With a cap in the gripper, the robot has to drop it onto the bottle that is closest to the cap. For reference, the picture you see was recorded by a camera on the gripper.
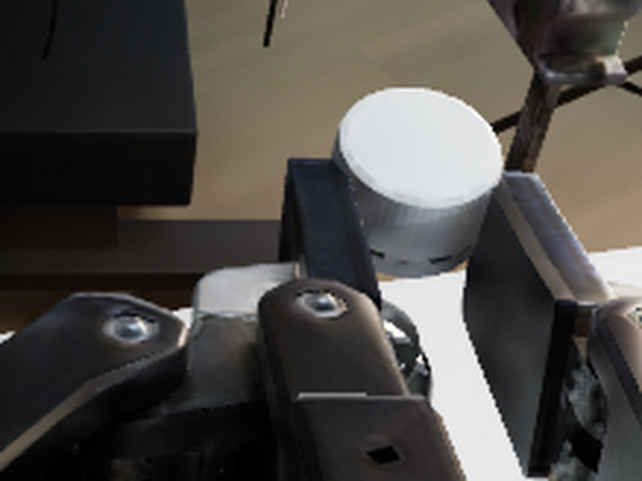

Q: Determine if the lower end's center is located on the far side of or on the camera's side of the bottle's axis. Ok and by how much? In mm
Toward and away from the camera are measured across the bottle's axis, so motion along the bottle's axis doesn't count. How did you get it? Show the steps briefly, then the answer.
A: Lower end at x=400, y=214, bottle at x=366, y=335
Gap along the axis ≈ 28.7 mm
Pushed straight on, it lands at x=365, y=348
Its miss has a component of 12.4 px towards the camera
Scale that way ≈ 5.25 px/mm
Offset = 12.4 / 5.25 = 2.4 mm
=> 2.4 mm to the camera's side

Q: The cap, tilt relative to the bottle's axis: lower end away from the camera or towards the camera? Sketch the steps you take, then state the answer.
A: Lower end at x=400, y=214
10 mm back along its center line: x=414, y=164
If it were straight, that would be at x=414, y=160
The difference has a component of 3.8 px towards the camera
At about 5.32 px/mm, that's 3.8 / 5.32 = 0.7 mm
Its tail end leans asin(0.7 / 10) = 4° that way, so its lower end points away from the camera
=> Away
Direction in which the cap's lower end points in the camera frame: [-0.05, 0.68, 0.73]
